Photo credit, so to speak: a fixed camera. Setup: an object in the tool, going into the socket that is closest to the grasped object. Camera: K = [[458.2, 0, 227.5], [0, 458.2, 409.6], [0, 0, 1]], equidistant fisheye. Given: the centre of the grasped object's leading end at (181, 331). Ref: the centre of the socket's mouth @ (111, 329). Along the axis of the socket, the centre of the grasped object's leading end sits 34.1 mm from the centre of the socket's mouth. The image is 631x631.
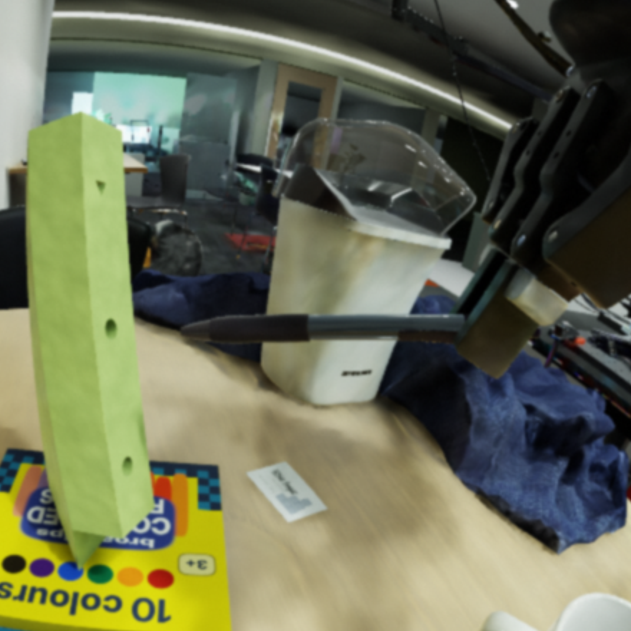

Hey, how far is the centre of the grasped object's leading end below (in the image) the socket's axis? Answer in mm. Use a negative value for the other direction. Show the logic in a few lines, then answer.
Leading end at (181, 331), socket at (111, 329)
Gap along the axis ≈ 34.1 mm
Pushed straight in, it lands at (112, 335)
Its miss has a component of 6.3 px down in the image
Scale that way ≈ 2.23 px/mm
Offset = 6.3 / 2.23 = 2.8 mm
=> 2.8
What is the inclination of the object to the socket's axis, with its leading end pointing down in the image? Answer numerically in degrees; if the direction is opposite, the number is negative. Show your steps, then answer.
Leading end at (181, 331)
50 mm back along its center line: (301, 328)
If it were straight, that would be at (301, 327)
The difference has a component of 0.1 px down in the image
At about 2.6 px/mm, that's 0.1 / 2.6 = 0.0 mm
Its back end leans asin(0.0 / 50) = 0° that way
=> 0
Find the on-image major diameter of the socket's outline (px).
22 px
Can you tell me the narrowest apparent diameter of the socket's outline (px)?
12 px
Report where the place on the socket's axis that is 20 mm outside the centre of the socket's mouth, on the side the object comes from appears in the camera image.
(150, 326)
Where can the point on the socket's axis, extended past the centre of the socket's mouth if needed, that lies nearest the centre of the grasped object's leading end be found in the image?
(180, 325)
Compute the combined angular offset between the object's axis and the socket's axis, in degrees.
0°
